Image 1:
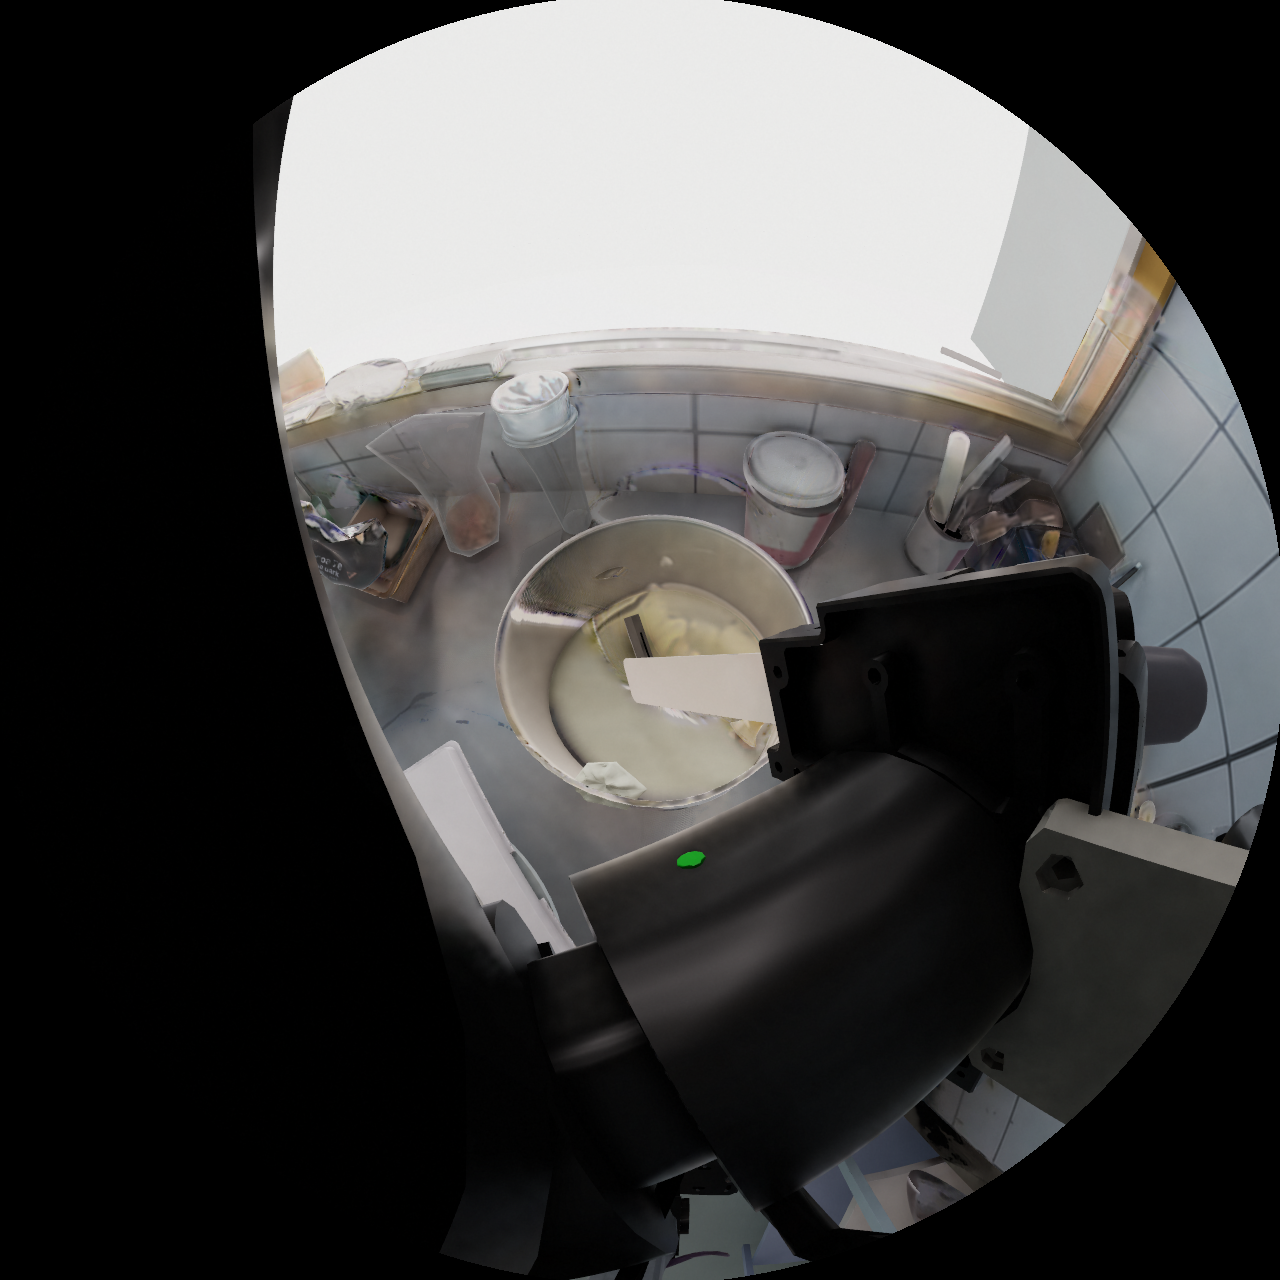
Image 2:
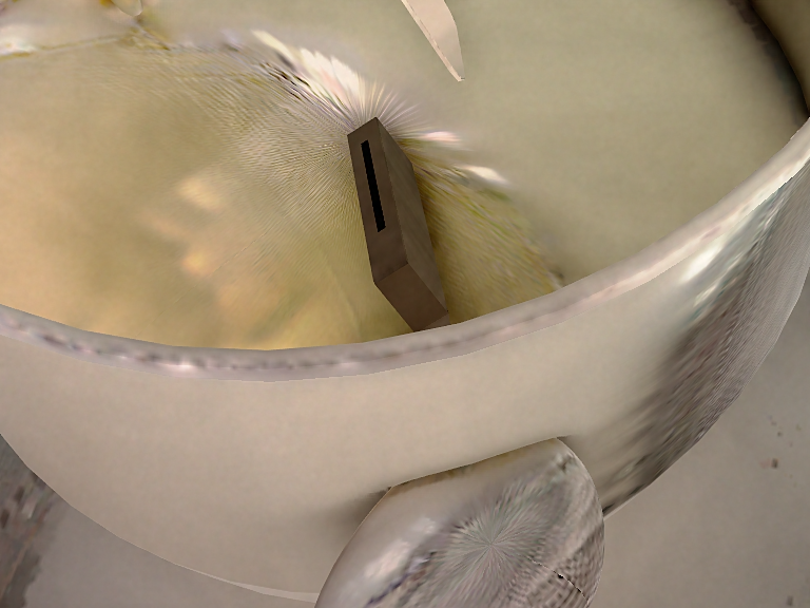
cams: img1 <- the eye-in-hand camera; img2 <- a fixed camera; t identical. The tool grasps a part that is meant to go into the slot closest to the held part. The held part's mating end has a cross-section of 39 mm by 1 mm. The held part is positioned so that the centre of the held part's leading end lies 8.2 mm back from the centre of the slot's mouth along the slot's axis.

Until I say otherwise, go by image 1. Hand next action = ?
Swing the part's back end 3° up in the image, pivoting on its leading end. Twist it 3° counterclockwise, as seen from its back end. Move the part 0.0220 m up in the image and 0.0254 m away from the camera. Then guide it straight in.
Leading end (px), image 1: (628, 680)
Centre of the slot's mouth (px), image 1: (647, 653)
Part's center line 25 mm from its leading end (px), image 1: (641, 681)
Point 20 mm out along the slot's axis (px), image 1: (658, 651)
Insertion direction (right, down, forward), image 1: [-0.44, 0.09, 0.89]
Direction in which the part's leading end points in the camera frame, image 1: [-0.44, 0.05, 0.90]
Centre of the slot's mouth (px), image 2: (372, 183)
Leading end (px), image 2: (459, 53)
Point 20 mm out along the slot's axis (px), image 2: (320, 117)
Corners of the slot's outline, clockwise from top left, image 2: (360, 143), (367, 139), (385, 227), (378, 232)
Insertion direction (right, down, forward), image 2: [0.54, 0.67, 0.51]
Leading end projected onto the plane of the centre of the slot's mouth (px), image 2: (478, 80)
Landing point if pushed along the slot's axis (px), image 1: (624, 680)
